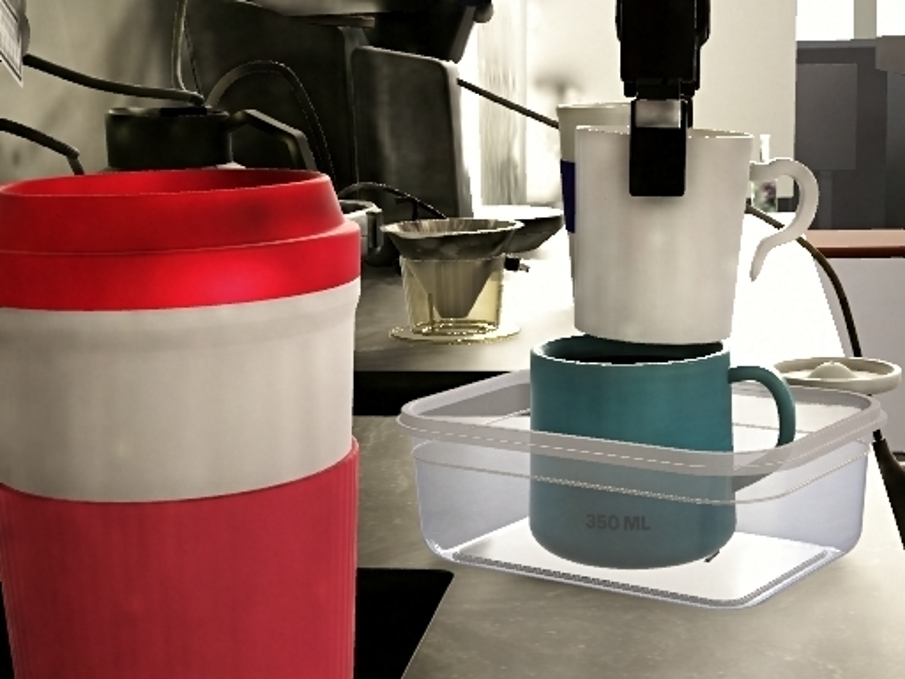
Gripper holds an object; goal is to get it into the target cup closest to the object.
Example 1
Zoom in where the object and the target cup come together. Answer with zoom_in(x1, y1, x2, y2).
zoom_in(500, 70, 900, 470)
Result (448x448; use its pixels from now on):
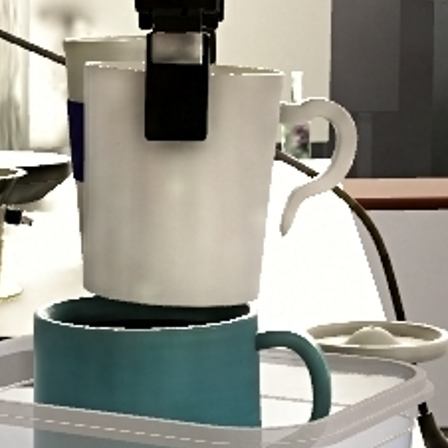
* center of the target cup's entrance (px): (145, 310)
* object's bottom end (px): (170, 291)
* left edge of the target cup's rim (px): (42, 311)
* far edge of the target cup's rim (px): (145, 293)
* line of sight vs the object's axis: 81°
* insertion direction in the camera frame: [0.03, 0.99, 0.16]
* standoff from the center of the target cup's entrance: 0.43 cm
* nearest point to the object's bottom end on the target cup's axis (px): (145, 298)
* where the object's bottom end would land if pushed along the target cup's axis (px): (170, 303)

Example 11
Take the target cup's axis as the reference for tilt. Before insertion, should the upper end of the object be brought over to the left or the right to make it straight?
left

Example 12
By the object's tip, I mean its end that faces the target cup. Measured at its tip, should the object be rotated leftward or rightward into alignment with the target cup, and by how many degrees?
Rightward, 4°

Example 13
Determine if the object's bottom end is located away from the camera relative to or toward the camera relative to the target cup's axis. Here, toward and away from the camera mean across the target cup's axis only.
away
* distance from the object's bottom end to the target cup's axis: 1.69 cm
